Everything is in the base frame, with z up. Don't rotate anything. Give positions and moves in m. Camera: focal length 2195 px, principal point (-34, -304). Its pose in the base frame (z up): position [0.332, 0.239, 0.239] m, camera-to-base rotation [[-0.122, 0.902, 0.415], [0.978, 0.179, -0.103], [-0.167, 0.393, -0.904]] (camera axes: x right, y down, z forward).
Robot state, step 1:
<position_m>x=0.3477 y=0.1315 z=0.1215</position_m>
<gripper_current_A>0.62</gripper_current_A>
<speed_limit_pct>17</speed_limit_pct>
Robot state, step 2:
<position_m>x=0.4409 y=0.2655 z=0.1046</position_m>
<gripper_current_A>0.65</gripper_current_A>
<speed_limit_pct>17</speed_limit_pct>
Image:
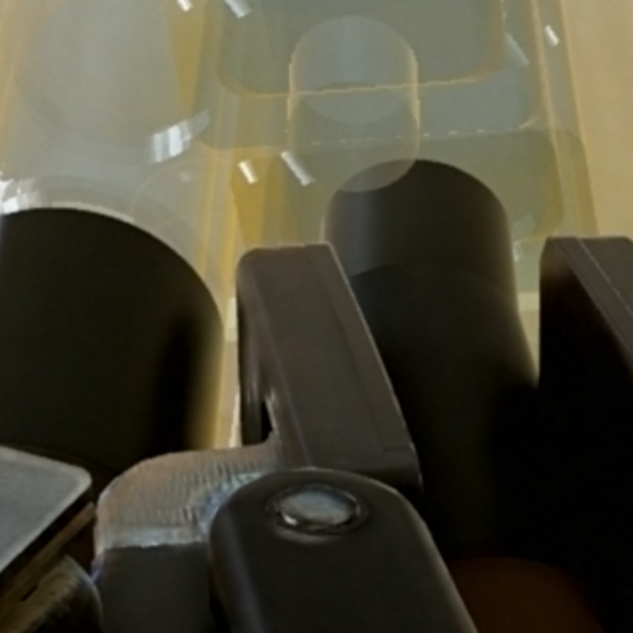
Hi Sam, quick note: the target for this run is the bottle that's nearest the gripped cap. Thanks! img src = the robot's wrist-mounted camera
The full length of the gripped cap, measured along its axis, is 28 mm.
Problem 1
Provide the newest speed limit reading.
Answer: 17%

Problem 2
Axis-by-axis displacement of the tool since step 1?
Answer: x=0.0932 y=0.1340 z=-0.0169

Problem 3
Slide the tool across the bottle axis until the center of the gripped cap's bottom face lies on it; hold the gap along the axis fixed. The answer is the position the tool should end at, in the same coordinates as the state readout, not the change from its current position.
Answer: x=0.4442 y=0.2618 z=0.1046
